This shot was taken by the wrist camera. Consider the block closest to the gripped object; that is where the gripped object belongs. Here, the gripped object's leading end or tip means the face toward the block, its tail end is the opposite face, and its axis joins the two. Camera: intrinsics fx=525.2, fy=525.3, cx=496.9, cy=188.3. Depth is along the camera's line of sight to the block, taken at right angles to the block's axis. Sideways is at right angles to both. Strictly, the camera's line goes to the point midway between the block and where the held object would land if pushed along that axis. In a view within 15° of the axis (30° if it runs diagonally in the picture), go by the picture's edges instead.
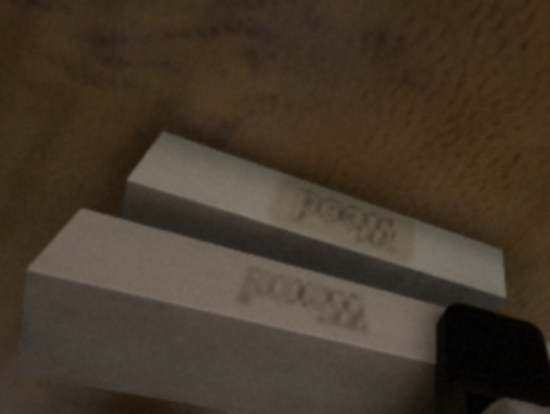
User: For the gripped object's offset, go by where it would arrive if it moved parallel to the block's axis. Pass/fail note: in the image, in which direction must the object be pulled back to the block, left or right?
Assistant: Right

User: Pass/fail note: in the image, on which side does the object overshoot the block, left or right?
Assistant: Left

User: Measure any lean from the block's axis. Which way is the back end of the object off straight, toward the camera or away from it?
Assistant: Toward the camera, by 8°.

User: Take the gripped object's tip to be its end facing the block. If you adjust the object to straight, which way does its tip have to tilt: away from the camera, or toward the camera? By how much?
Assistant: Toward the camera, 8 degrees

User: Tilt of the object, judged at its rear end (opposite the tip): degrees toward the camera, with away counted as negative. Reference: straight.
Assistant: 8°

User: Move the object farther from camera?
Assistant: No
